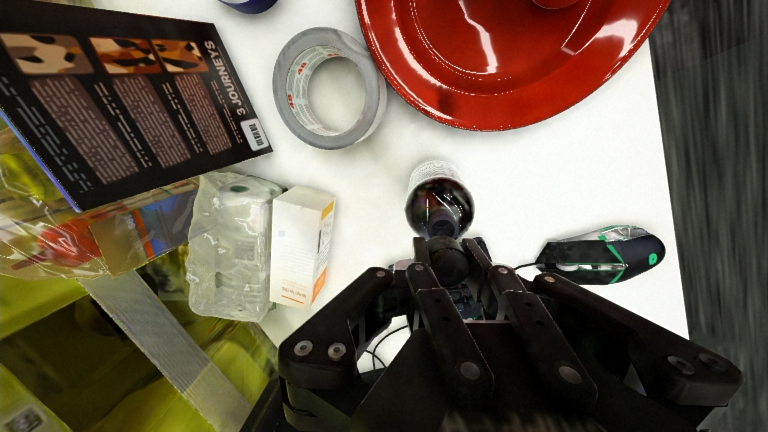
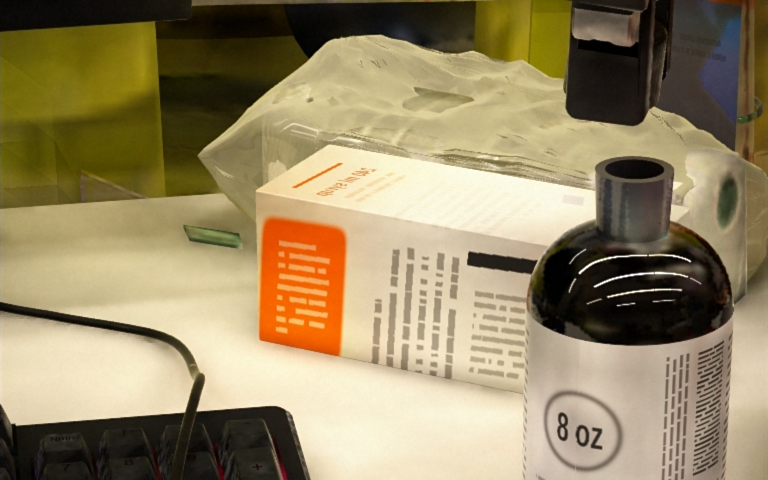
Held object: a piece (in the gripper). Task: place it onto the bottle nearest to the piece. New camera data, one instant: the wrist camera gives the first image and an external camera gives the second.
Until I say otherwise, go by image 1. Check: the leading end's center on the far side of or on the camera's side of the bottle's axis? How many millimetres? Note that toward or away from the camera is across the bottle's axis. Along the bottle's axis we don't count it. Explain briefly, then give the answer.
Image 1: leading end at x=440, y=254, bottle at x=442, y=230
Image 2: leading end at x=610, y=93, bottle at x=634, y=169
Let g be the gap along the axis, d the offset away from image 1's camera, and s the offset to the right in image 1
s ≈ -3.8 mm
In image 1 it looks 15.2 mm out along the axis: 0.44 g + 0.9 d + 0.02 s = 15.2
In image 2 it looks 20.6 mm out along the axis: 0.94 g - 0.01 d - 0.33 s = 20.6
Solving: g = 20.7 mm, d = 6.9 mm
So: far side, 6.9 mm
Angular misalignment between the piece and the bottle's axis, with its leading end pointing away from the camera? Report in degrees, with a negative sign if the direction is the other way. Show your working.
Leading end at x=440, y=254
20 mm back along its center line: x=447, y=268
If it were straight, that would be at x=443, y=272
The difference has a component of 2.6 px towards the camera
At about 1.47 px/mm, that's 2.6 / 1.47 = 1.8 mm
Its rear end leans asin(1.8 / 20) = 5° that way, so its leading end points away from the camera
So: 5
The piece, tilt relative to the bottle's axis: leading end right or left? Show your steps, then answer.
Leading end at x=440, y=254
20 mm back along its center line: x=447, y=268
If it were straight, that would be at x=443, y=272
The difference has a component of 4.5 px right
At about 1.76 px/mm, that's 4.5 / 1.76 = 2.6 mm
Its rear end leans asin(2.6 / 20) = 7° that way, so its leading end points left
So: left
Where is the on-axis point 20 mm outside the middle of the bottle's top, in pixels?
x=445, y=243
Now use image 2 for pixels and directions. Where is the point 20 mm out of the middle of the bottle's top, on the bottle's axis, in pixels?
x=636, y=100
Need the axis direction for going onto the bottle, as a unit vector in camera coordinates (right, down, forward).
[0.01, 0.93, 0.36]
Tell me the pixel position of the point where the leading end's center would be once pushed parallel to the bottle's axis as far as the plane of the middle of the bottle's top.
x=608, y=164
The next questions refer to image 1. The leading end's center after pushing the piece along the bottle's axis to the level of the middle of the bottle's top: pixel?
x=438, y=239
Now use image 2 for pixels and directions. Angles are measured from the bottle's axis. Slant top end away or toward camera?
away
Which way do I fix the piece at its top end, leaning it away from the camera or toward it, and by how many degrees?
Away from the camera, 7°
